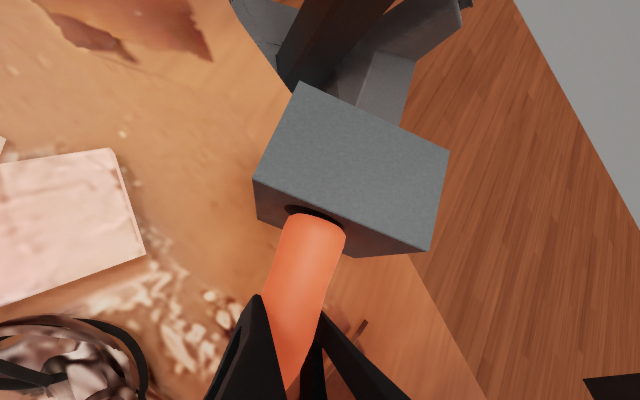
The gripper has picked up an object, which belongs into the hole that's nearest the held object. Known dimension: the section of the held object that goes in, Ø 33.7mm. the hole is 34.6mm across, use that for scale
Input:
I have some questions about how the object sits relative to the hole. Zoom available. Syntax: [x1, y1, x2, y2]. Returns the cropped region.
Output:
[240, 190, 430, 380]
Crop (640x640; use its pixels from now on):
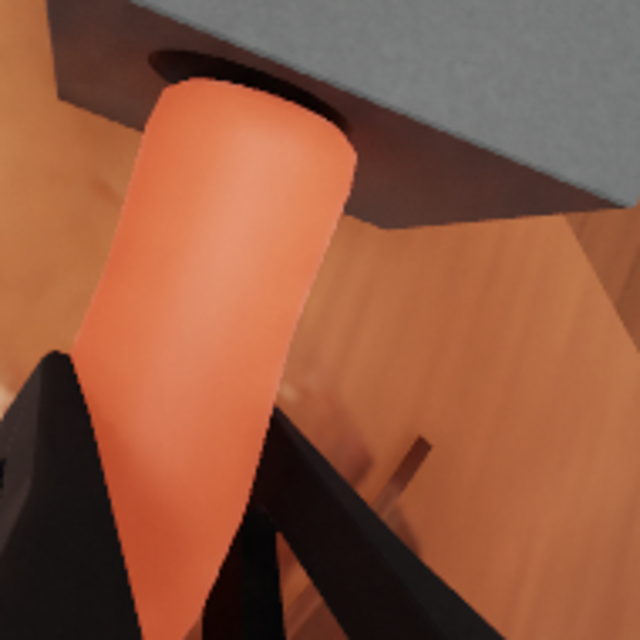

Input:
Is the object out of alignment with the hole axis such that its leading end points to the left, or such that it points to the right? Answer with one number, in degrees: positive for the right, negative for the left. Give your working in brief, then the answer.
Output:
Leading end at (262, 114)
50 mm back along its center line: (152, 436)
If it were straight, that would be at (144, 434)
The difference has a component of 8.0 px to the right
At about 6.97 px/mm, that's 8.0 / 6.97 = 1.1 mm
Its rear end leans asin(1.1 / 50) = 1° that way, so its leading end points to the left
Final answer: -1

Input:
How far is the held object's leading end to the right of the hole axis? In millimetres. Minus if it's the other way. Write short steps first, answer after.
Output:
Leading end at (262, 114), hole at (248, 97)
Gap along the axis ≈ 1.4 mm
Pushed straight in, it lands at (265, 106)
Its miss has a component of 18.8 px to the right
Scale that way ≈ 6.2 px/mm
Offset = 18.8 / 6.2 = 3.0 mm
Final answer: 3.0
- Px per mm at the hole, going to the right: 6.2
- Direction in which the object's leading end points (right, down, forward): [0.32, -0.90, 0.31]
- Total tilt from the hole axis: 1 degree
